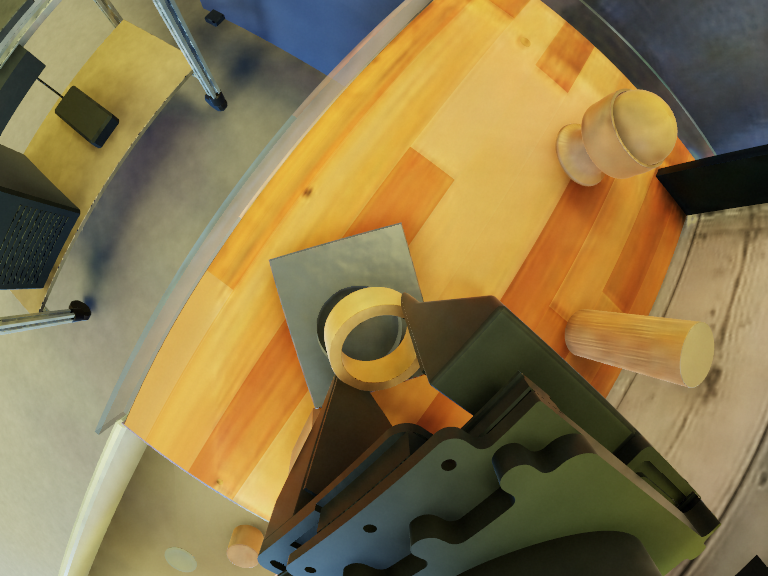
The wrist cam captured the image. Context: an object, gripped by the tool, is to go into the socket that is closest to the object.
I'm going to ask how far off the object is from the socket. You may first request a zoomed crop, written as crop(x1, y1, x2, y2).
crop(270, 210, 470, 410)
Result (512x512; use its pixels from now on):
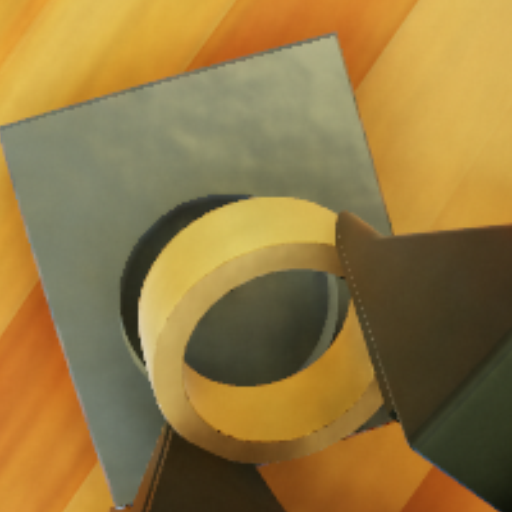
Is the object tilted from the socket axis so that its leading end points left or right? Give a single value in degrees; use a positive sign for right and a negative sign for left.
-7
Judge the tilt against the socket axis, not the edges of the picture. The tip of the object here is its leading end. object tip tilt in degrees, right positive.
-7
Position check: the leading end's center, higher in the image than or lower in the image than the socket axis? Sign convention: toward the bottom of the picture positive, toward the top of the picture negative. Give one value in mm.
-2.0
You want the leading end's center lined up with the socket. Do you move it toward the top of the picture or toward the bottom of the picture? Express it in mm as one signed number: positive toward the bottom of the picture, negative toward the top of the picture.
2.0
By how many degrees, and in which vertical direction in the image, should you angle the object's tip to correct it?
23° down
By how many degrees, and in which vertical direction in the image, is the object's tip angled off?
23° up
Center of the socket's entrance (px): (229, 304)
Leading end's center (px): (260, 308)
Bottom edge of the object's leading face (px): (248, 408)
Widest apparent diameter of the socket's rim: 221 px
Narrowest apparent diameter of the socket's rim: 217 px
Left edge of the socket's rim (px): (118, 305)
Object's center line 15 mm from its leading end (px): (284, 360)
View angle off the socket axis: 9°
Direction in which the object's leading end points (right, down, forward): [-0.27, -0.41, 0.87]
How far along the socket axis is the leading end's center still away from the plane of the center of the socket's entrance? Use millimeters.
Can't tell exactly from nearly end-on: probably 17 to 36 mm. A side view would settle it.
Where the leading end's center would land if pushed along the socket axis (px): (246, 293)
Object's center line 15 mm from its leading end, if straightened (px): (272, 322)
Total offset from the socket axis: 3.7 mm
